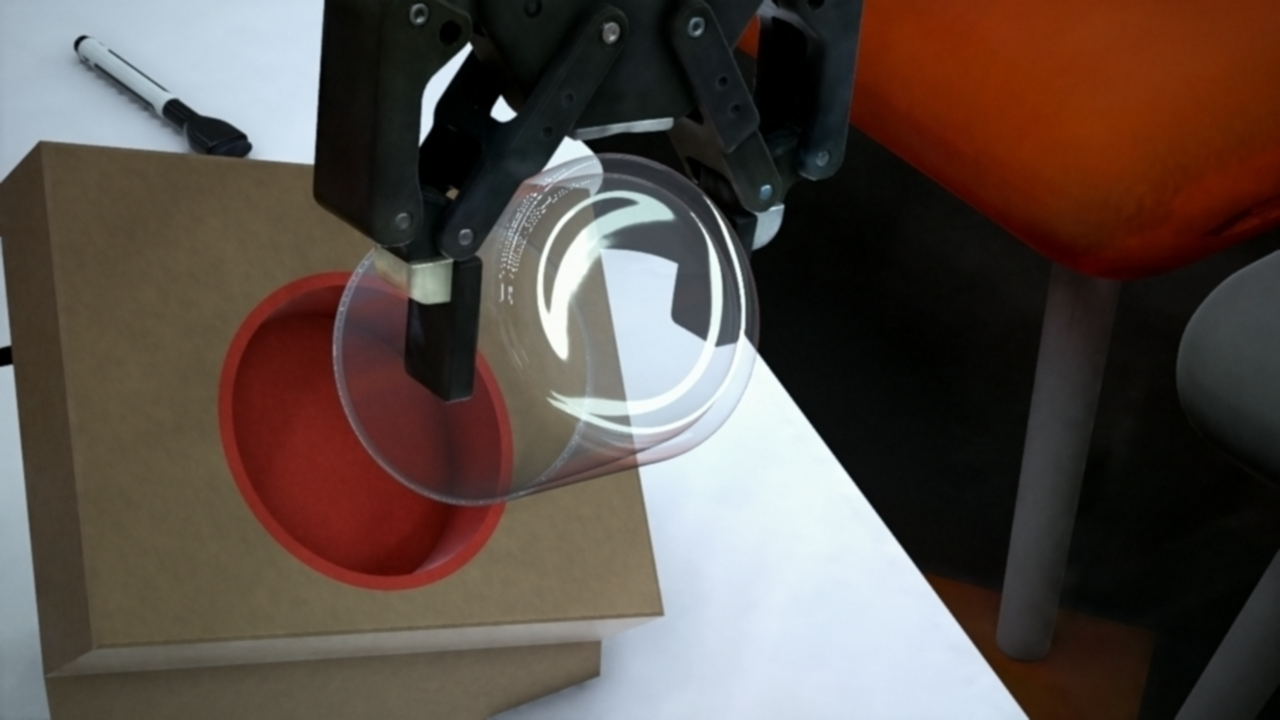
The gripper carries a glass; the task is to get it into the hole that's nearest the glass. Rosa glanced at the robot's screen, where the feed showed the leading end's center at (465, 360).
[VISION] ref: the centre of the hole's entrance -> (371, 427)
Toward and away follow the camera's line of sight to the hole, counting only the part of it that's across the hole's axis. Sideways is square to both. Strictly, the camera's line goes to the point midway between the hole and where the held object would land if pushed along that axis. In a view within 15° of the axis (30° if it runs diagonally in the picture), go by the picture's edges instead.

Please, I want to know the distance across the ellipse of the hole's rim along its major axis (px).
304 px
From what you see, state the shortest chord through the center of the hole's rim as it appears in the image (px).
253 px
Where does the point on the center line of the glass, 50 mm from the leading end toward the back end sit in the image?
(557, 330)
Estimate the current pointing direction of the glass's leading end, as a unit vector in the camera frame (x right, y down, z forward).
[-0.54, 0.15, 0.83]
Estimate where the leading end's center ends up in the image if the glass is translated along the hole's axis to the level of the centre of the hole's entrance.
(447, 371)
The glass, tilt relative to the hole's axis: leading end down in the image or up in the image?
Up
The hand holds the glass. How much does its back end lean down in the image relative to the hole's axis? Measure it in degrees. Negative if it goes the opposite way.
7
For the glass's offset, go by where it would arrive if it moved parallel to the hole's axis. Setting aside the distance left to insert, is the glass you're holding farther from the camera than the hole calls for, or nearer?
Farther
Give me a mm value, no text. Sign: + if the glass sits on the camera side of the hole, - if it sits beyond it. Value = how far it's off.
-31.7
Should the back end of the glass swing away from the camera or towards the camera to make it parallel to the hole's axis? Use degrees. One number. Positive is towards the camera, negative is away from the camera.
-8
